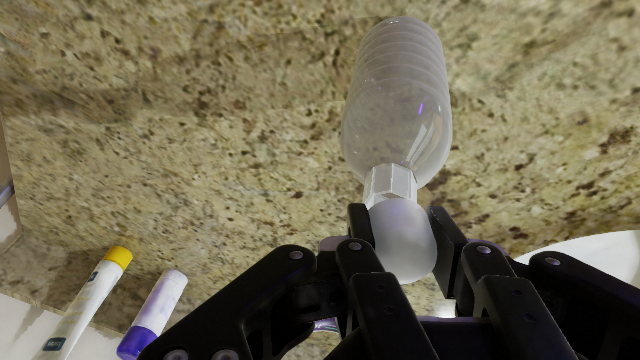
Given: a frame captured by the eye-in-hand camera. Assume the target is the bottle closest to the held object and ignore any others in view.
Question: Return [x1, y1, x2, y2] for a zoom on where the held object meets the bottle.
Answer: [320, 170, 470, 320]
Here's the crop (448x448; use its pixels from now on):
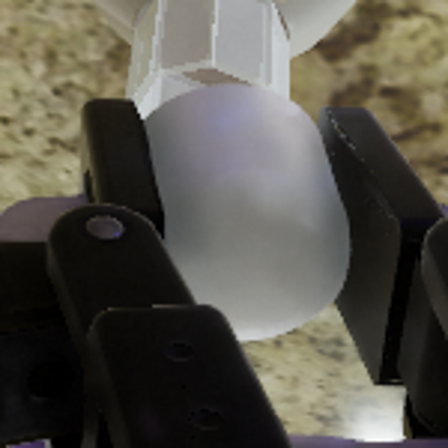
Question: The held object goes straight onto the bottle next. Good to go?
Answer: Not yet. Tilt the held object's tail end 10 degrees left and 9 degrees away from the camera, pivoting on its leading end. Move the held object 2.8 mm left and 4.0 mm towards the camera. Then guide it straight on.
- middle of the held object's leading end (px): (222, 166)
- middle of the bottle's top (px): (205, 120)
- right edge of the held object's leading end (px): (324, 164)
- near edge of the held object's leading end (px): (225, 82)
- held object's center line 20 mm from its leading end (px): (245, 263)
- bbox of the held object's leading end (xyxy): [120, 82, 323, 242]
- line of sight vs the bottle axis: 44 degrees
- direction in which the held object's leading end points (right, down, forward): [0.01, -0.52, 0.85]
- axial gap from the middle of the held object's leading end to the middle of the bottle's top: 4.8 mm
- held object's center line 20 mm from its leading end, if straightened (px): (215, 279)
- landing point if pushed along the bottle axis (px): (223, 141)
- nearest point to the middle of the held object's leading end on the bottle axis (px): (203, 144)
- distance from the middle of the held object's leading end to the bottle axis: 4.9 mm
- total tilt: 14 degrees
